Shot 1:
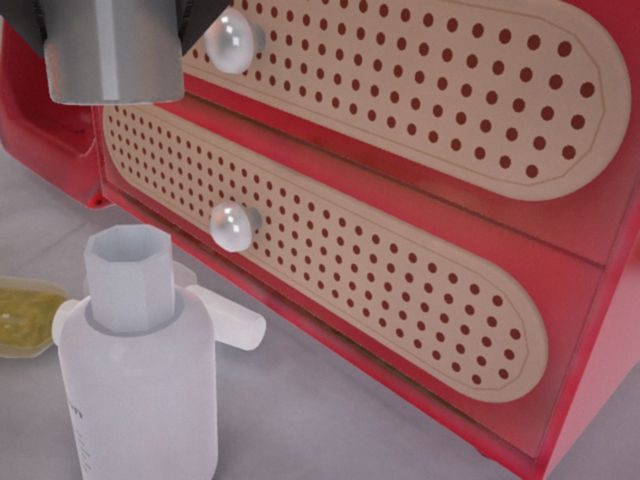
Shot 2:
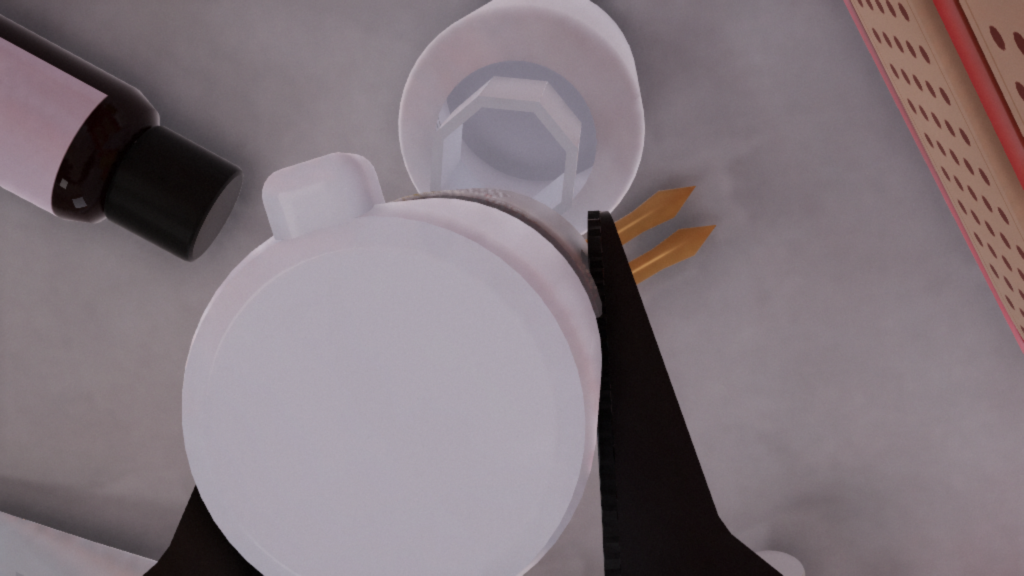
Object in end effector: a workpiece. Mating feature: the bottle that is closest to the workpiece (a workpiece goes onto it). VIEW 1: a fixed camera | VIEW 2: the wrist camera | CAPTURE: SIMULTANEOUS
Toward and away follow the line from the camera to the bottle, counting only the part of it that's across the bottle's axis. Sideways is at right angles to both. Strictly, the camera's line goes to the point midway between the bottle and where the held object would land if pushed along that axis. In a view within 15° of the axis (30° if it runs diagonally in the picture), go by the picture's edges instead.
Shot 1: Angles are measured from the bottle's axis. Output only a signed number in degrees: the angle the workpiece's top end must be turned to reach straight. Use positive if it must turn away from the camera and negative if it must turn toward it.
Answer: -13.2

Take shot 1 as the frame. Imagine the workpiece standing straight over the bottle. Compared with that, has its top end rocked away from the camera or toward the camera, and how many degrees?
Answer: Away from the camera, 13.2 degrees.

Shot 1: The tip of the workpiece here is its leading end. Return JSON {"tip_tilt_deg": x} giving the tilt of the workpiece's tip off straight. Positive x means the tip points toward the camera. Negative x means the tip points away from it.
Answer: {"tip_tilt_deg": 13.2}

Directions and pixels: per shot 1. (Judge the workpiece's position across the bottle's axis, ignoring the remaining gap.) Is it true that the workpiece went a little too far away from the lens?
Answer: No

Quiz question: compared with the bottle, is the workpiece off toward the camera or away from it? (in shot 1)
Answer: Toward it

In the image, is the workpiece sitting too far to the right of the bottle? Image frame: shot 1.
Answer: Yes

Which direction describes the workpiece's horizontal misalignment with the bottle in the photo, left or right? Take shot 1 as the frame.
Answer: Right
